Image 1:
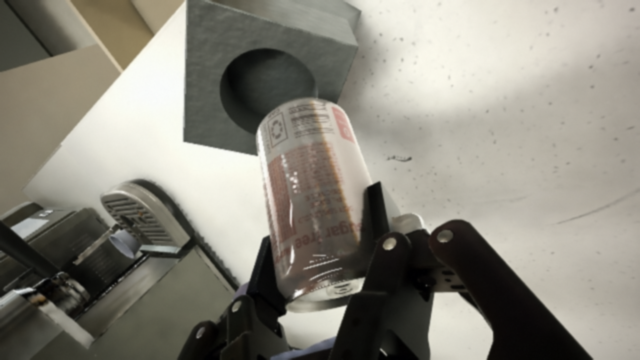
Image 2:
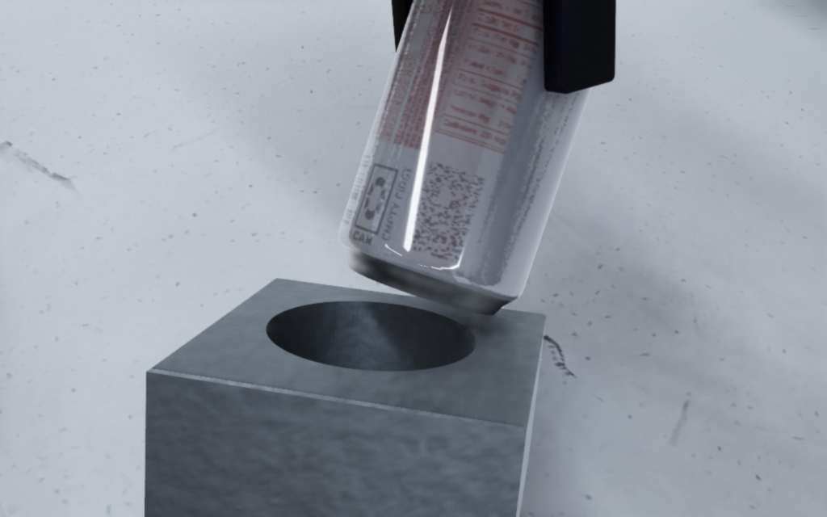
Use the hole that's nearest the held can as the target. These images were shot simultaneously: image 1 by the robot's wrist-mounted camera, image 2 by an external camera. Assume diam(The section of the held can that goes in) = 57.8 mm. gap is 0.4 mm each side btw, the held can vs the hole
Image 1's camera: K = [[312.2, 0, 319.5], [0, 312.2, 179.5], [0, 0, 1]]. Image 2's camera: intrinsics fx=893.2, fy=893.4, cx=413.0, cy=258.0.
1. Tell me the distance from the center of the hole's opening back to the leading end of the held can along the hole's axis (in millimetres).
7.5 mm

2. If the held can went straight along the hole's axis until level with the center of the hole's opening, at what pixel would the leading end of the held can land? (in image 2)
(418, 314)

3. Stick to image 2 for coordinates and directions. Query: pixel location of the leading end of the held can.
(421, 290)

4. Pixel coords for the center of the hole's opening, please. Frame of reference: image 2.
(372, 332)

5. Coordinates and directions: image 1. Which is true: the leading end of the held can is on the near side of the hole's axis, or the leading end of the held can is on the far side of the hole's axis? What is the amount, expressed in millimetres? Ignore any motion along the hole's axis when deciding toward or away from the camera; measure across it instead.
far side, 13.7 mm

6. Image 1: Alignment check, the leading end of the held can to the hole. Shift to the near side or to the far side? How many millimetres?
near side, 13.7 mm

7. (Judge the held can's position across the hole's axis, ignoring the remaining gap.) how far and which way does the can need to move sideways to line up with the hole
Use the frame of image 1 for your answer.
19.5 mm left

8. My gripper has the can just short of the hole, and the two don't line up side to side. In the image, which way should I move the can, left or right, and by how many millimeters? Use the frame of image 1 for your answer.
Left, 19.5 mm

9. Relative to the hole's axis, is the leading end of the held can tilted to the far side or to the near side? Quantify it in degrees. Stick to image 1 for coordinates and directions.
near side, 14°

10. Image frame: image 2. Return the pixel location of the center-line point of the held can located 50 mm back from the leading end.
(473, 131)

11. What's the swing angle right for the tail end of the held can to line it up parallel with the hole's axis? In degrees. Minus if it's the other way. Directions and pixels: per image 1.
-10

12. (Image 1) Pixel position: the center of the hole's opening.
(269, 97)

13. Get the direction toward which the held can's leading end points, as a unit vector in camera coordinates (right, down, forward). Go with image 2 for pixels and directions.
[-0.31, 0.95, 0.05]

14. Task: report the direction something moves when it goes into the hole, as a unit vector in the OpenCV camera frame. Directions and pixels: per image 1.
[-0.07, -0.68, 0.73]

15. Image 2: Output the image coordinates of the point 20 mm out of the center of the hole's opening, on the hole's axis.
(377, 263)

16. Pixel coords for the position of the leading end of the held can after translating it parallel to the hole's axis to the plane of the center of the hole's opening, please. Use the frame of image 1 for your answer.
(300, 118)

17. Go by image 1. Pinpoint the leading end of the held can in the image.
(301, 125)

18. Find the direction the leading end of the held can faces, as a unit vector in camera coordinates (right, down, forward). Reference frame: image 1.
[-0.22, -0.82, 0.52]

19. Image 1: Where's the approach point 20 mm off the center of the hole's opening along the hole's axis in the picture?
(268, 115)
